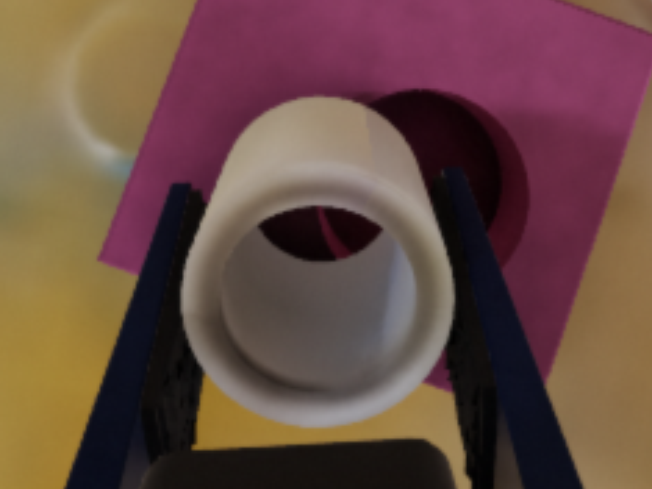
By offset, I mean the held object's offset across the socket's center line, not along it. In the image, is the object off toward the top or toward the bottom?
Top
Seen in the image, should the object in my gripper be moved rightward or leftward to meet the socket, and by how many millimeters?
Rightward, 22.0 mm
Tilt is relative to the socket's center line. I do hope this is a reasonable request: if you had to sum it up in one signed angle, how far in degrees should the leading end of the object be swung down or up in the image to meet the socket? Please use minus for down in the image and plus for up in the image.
-13°
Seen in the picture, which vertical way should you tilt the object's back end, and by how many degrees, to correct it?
Up, 13°
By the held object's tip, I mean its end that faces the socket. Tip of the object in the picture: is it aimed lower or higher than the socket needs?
higher
